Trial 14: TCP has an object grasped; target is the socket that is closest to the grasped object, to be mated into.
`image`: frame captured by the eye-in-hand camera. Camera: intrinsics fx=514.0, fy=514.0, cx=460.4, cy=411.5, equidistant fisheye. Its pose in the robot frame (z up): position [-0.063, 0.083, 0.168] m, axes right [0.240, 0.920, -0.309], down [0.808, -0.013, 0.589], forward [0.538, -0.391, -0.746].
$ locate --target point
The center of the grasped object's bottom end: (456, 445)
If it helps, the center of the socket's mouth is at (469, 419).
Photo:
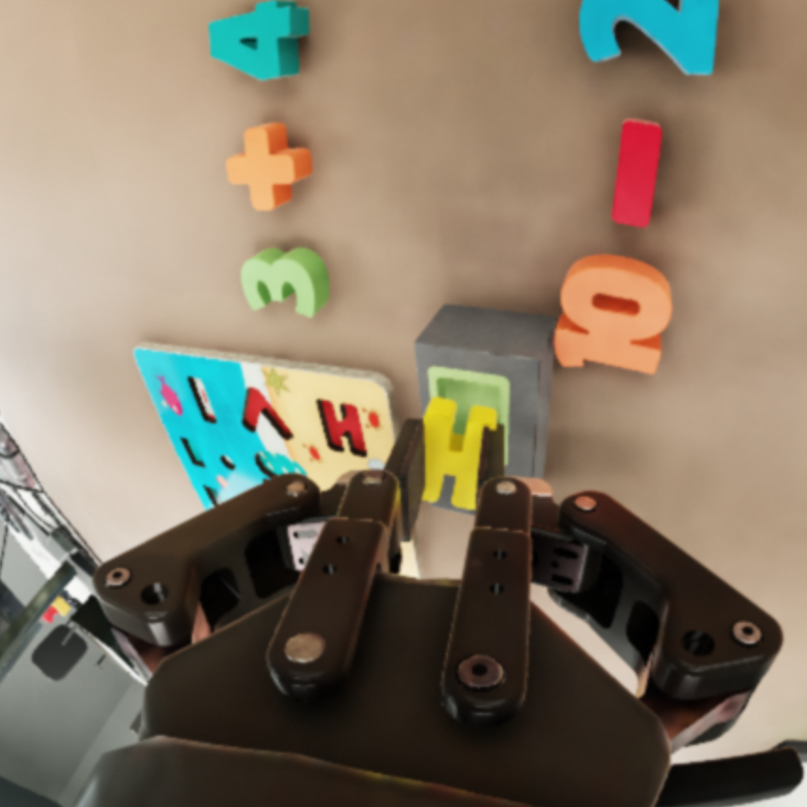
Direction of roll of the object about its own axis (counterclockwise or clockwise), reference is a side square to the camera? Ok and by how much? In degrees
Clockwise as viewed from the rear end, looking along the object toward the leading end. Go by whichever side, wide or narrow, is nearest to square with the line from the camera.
Counterclockwise, 2°
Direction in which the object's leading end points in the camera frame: [0.09, -0.40, 0.91]
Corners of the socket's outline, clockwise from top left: (436, 376), (500, 386), (500, 458), (441, 447)
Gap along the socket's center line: 15 mm

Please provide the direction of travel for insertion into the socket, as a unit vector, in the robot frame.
[0.00, 0.00, -1.00]

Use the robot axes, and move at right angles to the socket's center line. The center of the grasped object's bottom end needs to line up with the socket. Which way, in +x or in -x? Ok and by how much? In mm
0 mm

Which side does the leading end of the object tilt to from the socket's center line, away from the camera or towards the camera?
Away
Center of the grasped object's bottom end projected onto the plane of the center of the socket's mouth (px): (469, 418)

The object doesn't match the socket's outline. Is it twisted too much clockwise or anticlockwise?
clockwise

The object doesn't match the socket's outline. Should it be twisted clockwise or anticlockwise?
anticlockwise
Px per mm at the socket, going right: 2.8

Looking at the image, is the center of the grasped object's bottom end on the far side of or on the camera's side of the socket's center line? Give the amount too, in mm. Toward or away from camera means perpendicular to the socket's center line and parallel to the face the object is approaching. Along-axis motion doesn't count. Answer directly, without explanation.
Camera's side, 1 mm
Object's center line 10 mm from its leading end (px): (453, 459)

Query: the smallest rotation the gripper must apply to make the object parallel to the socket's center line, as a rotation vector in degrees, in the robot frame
[15, 11, 0]
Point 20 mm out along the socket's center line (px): (451, 455)
